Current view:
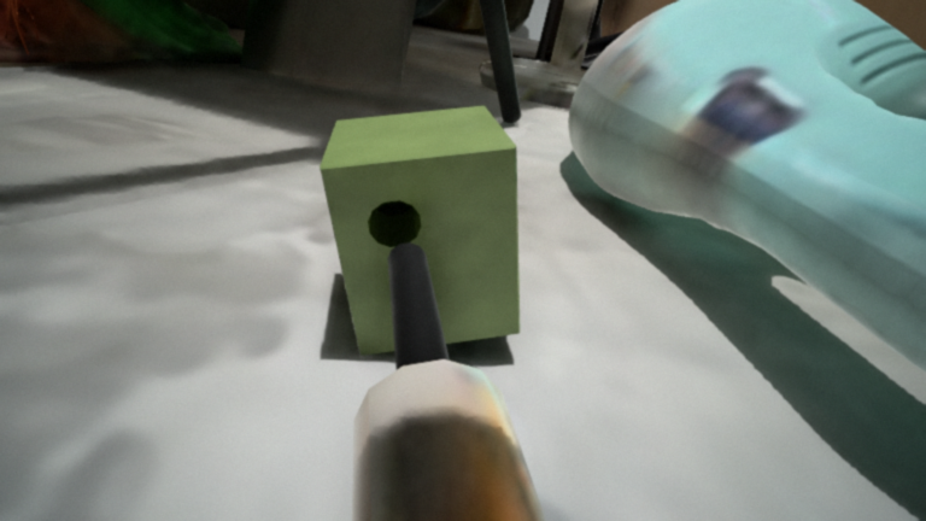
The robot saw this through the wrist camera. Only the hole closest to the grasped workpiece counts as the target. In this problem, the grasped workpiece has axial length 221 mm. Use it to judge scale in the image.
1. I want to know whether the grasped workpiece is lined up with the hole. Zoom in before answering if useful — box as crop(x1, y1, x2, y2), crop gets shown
crop(310, 170, 520, 380)
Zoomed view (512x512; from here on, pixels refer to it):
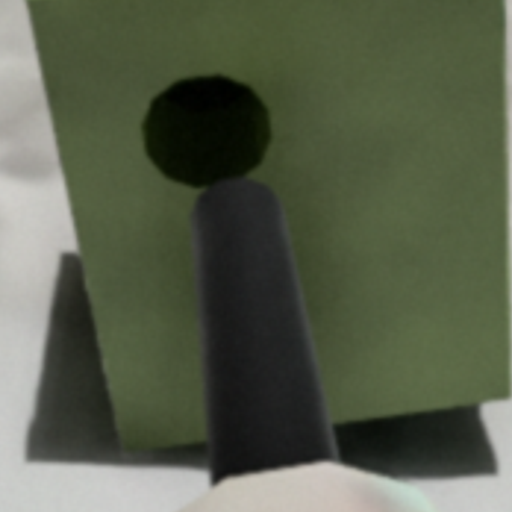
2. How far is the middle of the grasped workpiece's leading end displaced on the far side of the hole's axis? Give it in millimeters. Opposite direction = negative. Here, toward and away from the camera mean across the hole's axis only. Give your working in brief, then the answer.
Leading end at (237, 213), hole at (207, 132)
Gap along the axis ≈ 6.3 mm
Pushed straight in, it lands at (234, 175)
Its miss has a component of 44.0 px farther from the camera
Scale that way ≈ 11.7 px/mm
Offset = 44.0 / 11.7 = 3.8 mm
Answer: 3.8
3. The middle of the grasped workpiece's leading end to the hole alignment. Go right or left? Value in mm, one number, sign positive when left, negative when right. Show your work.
Leading end at (237, 213), hole at (207, 132)
Gap along the axis ≈ 6.3 mm
Pushed straight in, it lands at (234, 175)
Its miss has a component of 24.9 px right
Scale that way ≈ 13.0 px/mm
Offset = 24.9 / 13.0 = 1.9 mm
Answer: 1.9
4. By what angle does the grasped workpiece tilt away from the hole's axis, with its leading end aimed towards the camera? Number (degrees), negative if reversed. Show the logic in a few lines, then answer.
If it were straight, the grasped workpiece would be seen about 28° from end-on
It's seen about 28° from end-on
Its rear end leans 28 - 28 = 0°
Answer: 0
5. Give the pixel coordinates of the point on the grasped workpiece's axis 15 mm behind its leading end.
(243, 323)
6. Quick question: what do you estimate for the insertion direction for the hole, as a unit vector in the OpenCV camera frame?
[-0.13, -0.47, 0.87]
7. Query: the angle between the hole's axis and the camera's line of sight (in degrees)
24
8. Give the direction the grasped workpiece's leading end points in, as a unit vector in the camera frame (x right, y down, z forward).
[-0.12, -0.47, 0.87]
